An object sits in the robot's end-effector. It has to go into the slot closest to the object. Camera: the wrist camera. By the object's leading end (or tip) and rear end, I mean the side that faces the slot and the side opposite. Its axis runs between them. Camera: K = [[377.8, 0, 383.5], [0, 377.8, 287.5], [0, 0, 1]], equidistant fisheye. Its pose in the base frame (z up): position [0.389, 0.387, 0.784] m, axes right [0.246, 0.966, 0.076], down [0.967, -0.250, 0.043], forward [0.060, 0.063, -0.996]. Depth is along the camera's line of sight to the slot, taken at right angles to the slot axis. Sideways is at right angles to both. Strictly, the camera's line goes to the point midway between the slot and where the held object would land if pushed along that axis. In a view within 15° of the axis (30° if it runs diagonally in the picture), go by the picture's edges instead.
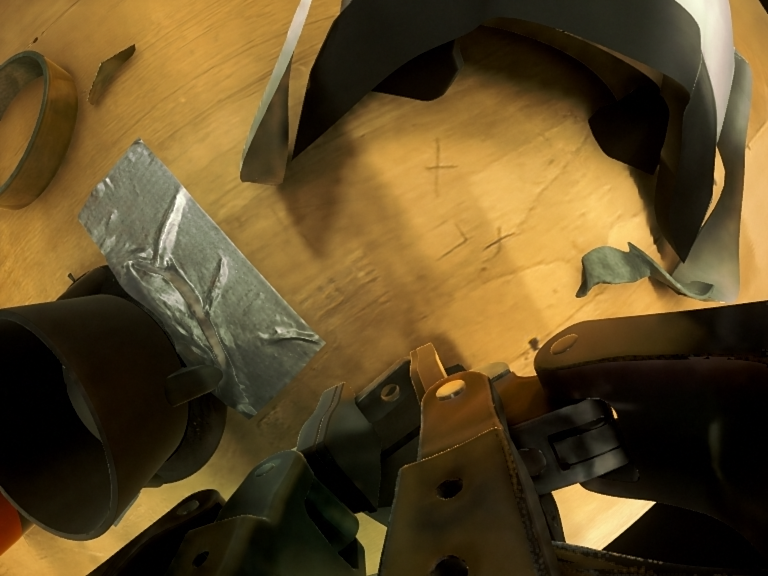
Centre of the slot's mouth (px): (413, 433)
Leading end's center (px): (399, 400)
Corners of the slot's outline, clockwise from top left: (380, 453), (444, 406), (448, 412), (383, 460)
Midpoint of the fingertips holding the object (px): (393, 397)
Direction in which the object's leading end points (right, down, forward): [0.59, 0.73, 0.34]
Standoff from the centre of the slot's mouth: 9.8 mm
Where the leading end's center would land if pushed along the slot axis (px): (417, 419)

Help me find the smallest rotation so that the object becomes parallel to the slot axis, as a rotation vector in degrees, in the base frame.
[-1, 1, 0]

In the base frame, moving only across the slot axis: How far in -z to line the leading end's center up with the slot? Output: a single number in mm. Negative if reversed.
-4.2

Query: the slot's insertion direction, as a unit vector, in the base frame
[0.87, 0.41, -0.29]

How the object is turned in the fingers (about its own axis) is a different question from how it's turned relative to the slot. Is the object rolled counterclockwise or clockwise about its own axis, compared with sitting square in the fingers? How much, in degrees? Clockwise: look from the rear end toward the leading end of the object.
13.3° counterclockwise

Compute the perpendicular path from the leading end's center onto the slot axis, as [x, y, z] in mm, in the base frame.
[2.5, -2.3, 4.2]

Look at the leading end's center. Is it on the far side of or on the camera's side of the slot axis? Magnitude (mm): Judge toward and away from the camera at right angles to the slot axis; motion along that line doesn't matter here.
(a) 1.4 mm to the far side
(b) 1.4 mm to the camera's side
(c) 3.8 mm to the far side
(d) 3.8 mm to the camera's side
c

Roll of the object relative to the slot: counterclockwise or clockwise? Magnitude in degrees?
4.8° counterclockwise

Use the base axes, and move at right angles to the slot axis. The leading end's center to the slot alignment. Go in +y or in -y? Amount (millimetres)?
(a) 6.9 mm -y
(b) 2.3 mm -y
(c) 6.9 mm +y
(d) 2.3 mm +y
b
